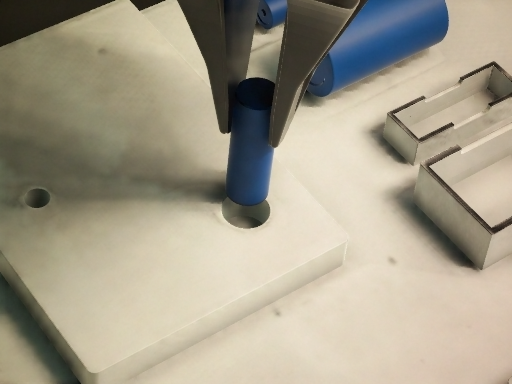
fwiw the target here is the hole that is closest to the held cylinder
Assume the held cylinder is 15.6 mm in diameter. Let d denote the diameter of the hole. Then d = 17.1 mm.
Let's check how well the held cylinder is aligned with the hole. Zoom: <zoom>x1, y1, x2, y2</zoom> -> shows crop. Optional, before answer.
<zoom>120, 70, 350, 300</zoom>
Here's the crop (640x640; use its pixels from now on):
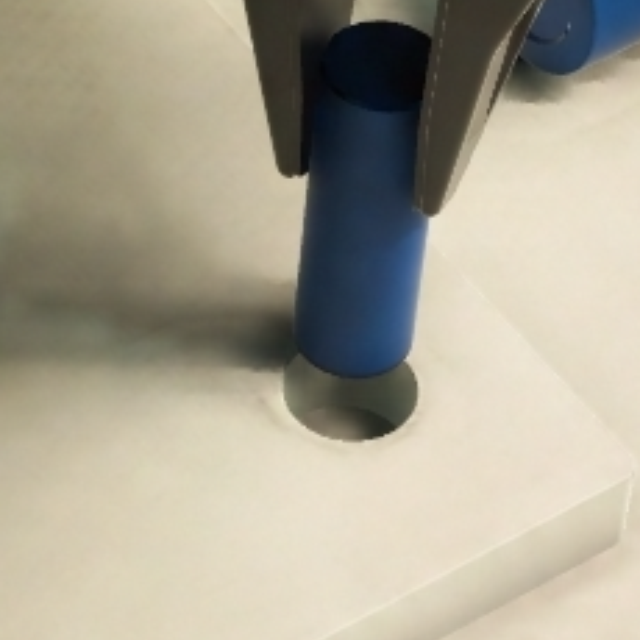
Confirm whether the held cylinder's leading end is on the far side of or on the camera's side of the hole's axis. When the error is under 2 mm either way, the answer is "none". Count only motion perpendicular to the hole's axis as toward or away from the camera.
Far side
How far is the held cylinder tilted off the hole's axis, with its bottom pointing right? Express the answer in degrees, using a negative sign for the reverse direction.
-1
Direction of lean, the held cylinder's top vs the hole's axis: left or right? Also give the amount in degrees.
Right, 1°
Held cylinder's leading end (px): [352, 335]
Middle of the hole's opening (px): [350, 388]
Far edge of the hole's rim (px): [354, 337]
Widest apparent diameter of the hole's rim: 135 px
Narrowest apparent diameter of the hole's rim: 102 px
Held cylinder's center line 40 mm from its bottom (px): [378, 116]
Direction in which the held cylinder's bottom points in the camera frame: [-0.08, 0.66, 0.75]
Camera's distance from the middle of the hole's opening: 50.0 cm
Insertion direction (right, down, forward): [-0.06, 0.66, 0.75]
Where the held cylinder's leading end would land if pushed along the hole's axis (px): [352, 343]
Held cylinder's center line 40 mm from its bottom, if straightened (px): [370, 117]
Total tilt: 1°
